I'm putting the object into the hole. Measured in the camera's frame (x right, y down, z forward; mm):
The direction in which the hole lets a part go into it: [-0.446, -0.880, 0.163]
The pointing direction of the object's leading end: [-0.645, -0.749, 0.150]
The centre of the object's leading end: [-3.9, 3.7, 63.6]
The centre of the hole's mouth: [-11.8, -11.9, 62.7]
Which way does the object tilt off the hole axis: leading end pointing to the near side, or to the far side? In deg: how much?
0.7° to the far side

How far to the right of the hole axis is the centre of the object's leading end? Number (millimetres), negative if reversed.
+0.4

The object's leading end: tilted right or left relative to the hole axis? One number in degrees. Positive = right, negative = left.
-13.7

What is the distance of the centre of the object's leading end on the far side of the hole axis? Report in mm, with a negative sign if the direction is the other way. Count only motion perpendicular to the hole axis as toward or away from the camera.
+3.8
